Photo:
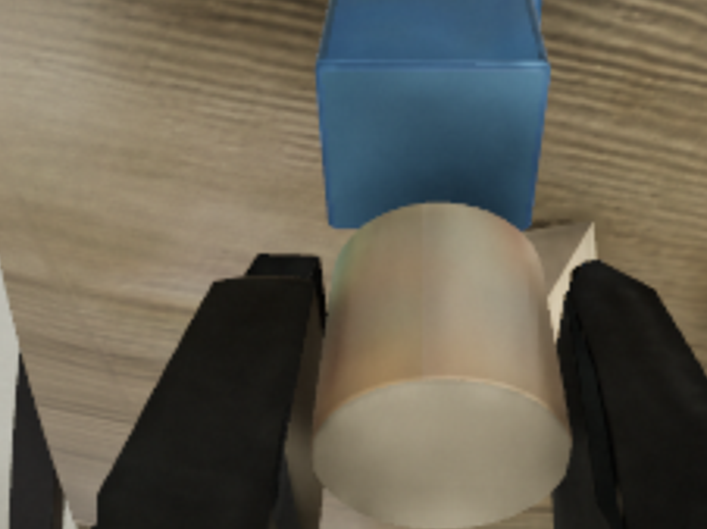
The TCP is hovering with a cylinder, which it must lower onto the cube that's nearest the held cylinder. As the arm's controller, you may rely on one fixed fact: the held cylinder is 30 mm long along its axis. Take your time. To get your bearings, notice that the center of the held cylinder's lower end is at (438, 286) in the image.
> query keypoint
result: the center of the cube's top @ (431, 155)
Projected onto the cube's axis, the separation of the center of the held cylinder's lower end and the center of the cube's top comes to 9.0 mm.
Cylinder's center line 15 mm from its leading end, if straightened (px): (441, 375)

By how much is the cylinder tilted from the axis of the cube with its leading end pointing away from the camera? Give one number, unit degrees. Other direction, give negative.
6

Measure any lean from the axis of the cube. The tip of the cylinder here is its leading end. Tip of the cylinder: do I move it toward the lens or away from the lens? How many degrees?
Toward the lens, 6°
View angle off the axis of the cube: 39°

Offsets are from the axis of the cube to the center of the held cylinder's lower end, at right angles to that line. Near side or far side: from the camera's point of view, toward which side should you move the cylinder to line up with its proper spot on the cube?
Near side
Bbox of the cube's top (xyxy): [312, 61, 554, 234]
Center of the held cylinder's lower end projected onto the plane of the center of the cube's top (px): (436, 239)
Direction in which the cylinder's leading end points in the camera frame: [-0.04, -0.53, 0.85]
